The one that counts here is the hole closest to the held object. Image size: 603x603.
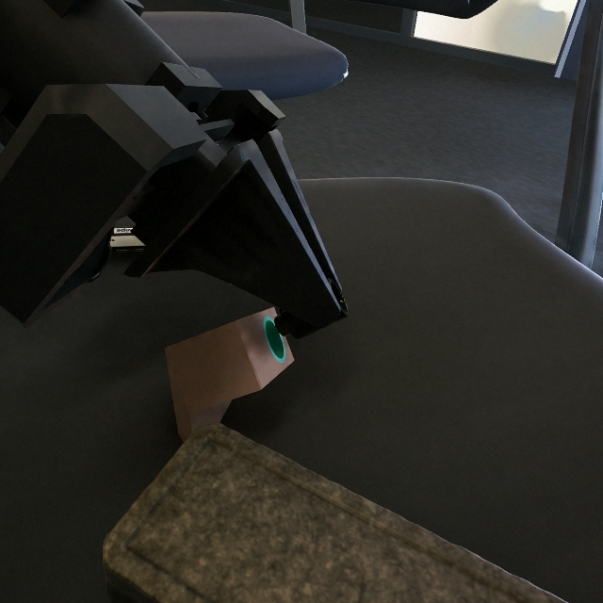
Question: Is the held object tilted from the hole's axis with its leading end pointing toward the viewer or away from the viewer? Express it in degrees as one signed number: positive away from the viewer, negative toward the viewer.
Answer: +1.5

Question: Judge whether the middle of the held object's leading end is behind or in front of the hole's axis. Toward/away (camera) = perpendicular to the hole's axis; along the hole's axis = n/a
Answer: in front

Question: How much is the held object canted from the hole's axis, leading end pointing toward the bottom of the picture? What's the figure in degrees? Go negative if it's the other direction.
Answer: +6.1
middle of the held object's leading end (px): (279, 327)
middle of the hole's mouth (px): (274, 339)
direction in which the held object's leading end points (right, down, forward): [-0.86, 0.44, 0.26]
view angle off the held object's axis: 71.5°

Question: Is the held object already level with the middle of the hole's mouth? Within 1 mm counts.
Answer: no
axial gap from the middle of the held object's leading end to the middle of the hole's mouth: 6.7 mm
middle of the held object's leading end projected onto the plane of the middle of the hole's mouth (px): (265, 332)
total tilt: 6.2°
